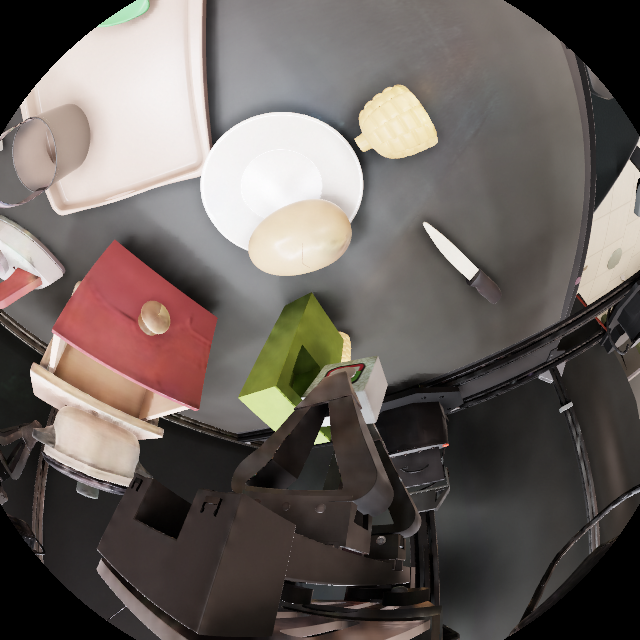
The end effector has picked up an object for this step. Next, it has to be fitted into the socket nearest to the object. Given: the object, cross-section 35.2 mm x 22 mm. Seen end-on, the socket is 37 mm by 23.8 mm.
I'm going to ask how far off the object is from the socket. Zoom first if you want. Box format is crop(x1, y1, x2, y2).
crop(200, 310, 410, 520)
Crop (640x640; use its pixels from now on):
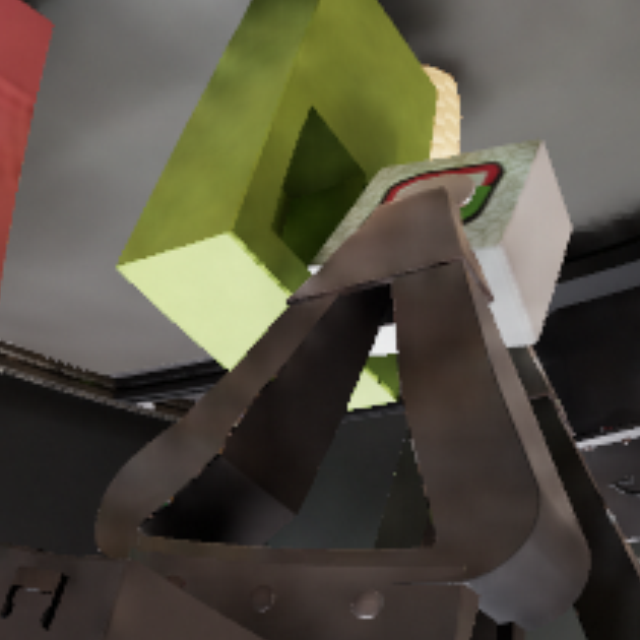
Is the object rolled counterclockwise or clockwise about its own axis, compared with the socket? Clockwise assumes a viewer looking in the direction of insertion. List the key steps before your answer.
Across its leading end, its midline runs from x=345, y=213 to x=385, y=298
Matched to the socket, that would run from x=340, y=223 to x=389, y=288
So it's rolled about 15° clockwise
So: Clockwise
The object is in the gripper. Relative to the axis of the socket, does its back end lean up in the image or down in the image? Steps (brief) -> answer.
Leading end at x=365, y=257
30 mm back along its center line: x=509, y=240
If it were straight, that would be at x=505, y=214
The difference has a component of 25.4 px down in the image
At about 5.5 px/mm, that's 25.4 / 5.5 = 4.6 mm
Its back end leans asin(4.6 / 30) = 9° that way, so its leading end points up in the image
So: Down
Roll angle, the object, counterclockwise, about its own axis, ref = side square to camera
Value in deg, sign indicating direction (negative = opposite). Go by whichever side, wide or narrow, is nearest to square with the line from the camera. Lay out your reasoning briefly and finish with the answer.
Across its leading end, its midline runs from x=345, y=213 to x=385, y=298
Square to the camera, that would run from x=360, y=205 to x=371, y=309
So it's rolled about 33° counterclockwise
So: 33
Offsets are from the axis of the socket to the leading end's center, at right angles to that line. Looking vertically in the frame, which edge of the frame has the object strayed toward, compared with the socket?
The bottom edge
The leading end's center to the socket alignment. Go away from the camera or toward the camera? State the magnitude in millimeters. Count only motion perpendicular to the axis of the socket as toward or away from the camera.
Away, 4.0 mm
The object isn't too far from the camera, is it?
No, it isn't.
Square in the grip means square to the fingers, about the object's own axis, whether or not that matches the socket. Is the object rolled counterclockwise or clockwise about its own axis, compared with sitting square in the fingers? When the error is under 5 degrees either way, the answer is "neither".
Clockwise
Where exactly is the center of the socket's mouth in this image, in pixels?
x=324, y=198
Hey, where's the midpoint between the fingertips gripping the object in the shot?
x=454, y=236
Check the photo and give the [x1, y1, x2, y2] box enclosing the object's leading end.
[305, 168, 414, 356]
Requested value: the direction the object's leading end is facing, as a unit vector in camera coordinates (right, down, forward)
[-0.85, 0.23, 0.48]
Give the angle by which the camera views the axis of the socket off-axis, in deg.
59 degrees
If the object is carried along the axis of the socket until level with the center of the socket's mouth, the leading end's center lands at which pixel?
x=335, y=266
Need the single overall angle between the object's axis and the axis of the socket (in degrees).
9 degrees
